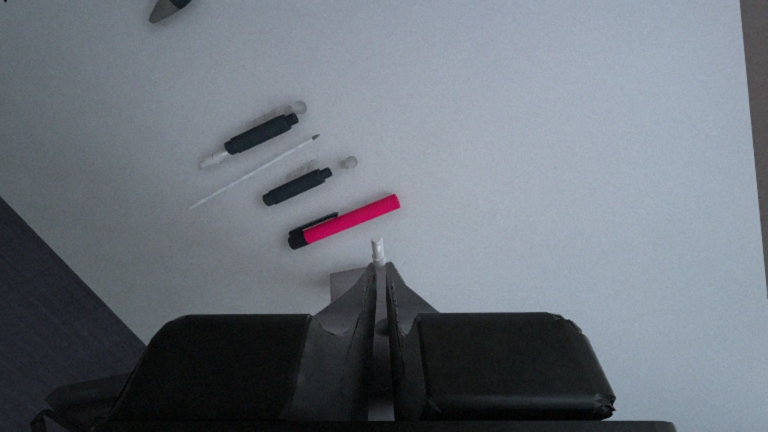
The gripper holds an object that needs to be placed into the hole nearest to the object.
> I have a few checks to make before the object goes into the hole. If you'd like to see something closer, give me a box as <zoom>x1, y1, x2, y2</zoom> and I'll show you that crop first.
<zoom>330, 180, 510, 360</zoom>
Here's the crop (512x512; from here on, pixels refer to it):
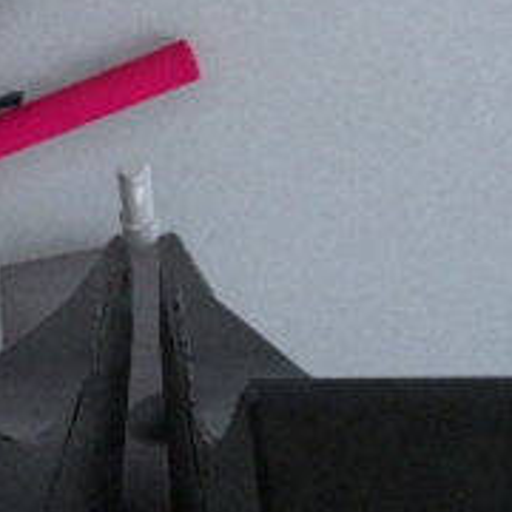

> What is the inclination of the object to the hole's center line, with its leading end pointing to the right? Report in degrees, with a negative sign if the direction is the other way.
0

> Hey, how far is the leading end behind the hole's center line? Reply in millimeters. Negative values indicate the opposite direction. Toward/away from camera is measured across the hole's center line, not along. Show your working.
Leading end at (142, 249), hole at (164, 417)
Gap along the axis ≈ 29.6 mm
Pushed straight in, it lands at (161, 387)
Its miss has a component of 29.9 px away from the viewer
Scale that way ≈ 3.7 px/mm
Offset = 29.9 / 3.7 = 8.1 mm
Final answer: 8.1

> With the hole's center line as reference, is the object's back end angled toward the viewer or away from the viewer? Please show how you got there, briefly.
If it were straight, the object would be seen about 61° from end-on
It's seen about 35° from end-on
Its back end leans 61 - 35 = 26° toward the viewer, so its leading end points away from the viewer
Final answer: Toward

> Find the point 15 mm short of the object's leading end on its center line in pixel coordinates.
(136, 195)

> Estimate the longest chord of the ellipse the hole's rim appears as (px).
65 px

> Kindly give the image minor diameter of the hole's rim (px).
45 px

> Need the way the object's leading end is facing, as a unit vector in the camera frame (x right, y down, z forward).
[0.06, 0.70, 0.71]

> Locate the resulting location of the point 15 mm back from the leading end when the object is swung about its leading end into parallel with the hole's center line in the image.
(132, 171)

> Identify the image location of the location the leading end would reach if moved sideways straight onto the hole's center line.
(144, 273)
